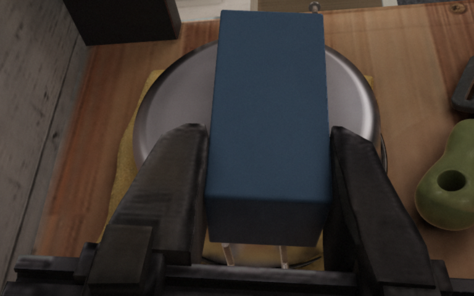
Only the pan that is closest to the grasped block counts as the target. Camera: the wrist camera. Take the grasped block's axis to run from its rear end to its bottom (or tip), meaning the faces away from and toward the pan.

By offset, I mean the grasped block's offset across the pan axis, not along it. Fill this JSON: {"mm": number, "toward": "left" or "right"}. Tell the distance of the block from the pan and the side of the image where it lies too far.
{"mm": 2.1, "toward": "right"}
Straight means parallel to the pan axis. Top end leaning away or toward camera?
toward
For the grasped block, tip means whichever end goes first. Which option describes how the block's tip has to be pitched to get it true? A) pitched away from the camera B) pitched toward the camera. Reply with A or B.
B
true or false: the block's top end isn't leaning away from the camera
true
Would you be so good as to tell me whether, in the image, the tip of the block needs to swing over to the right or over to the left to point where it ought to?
It needs to swing 7.6° over to the right.
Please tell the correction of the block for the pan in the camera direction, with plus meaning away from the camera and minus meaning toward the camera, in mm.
+26.2 mm
